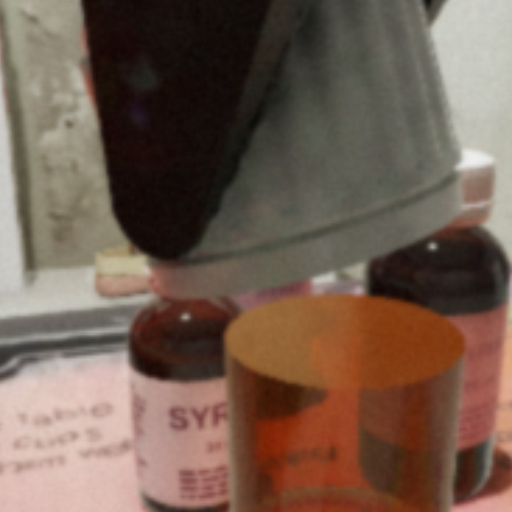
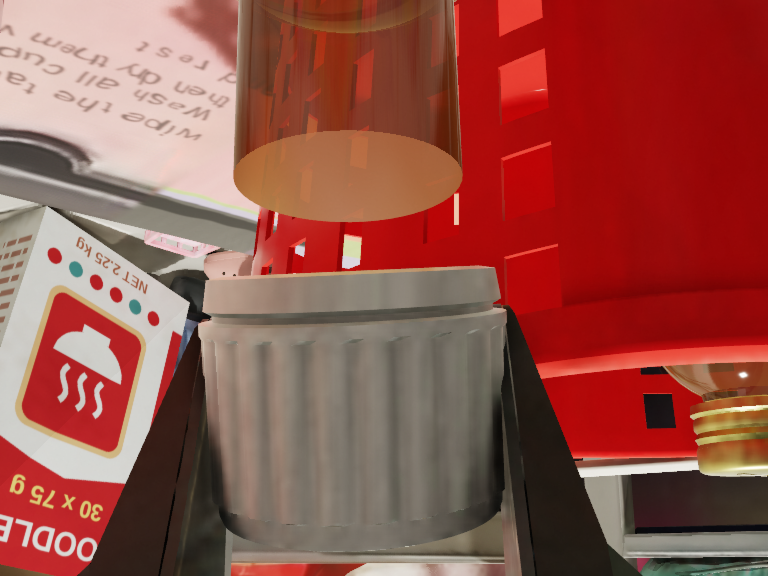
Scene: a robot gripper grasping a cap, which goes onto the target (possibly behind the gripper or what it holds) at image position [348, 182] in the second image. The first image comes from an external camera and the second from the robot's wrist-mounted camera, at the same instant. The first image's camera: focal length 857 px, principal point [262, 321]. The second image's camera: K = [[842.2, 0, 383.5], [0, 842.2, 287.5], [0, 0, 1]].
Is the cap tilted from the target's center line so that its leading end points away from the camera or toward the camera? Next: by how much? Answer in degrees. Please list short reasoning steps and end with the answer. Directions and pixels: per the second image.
If it were straight, the cap would be seen about 73° from end-on
It's seen about 90° from end-on
Its rear end leans 90 - 73 = 17° away from the camera, so its leading end points toward the camera
Answer: toward, 17°
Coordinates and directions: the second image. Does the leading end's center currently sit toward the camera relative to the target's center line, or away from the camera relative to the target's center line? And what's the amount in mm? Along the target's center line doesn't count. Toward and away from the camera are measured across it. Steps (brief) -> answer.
The second image: leading end at [351, 271], target at [348, 182]
The first image: leading end at [308, 248], target at [343, 335]
Let g be the gap along the axis, d the offset away from the second image's camera, and s the offset to the right in the second image
s ≈ 0.2 mm
In the second image it looks 9.5 mm out along the axis: 0.92 g + 0.39 d = 9.5
In the first image it looks -3.7 mm across the axis (right is positive): -0.89 d - 0.45 s = -3.7
Solving: g = 8.6 mm, d = 4.1 mm
Answer: away, 4.1 mm
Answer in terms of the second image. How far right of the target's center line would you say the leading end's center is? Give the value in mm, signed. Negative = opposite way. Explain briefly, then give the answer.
Leading end at [351, 271], target at [348, 182]
Gap along the axis ≈ 8.6 mm
Pushed straight on, it lands at [350, 196]
Its miss has a component of 1.7 px right
Scale that way ≈ 9.28 px/mm
Offset = 1.7 / 9.28 = 0.2 mm
Answer: 0.2
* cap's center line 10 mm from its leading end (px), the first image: [281, 149]
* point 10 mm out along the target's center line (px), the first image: [346, 240]
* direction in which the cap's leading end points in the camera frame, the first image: [0.28, 0.93, 0.24]
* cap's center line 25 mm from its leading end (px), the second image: [361, 502]
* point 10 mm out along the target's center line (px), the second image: [349, 272]
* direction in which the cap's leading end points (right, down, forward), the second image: [-0.04, -1.00, -0.02]
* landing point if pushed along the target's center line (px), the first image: [308, 328]
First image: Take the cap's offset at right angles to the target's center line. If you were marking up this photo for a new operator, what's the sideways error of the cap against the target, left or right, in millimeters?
Left, 3.6 mm
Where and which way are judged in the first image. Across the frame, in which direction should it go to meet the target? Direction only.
right
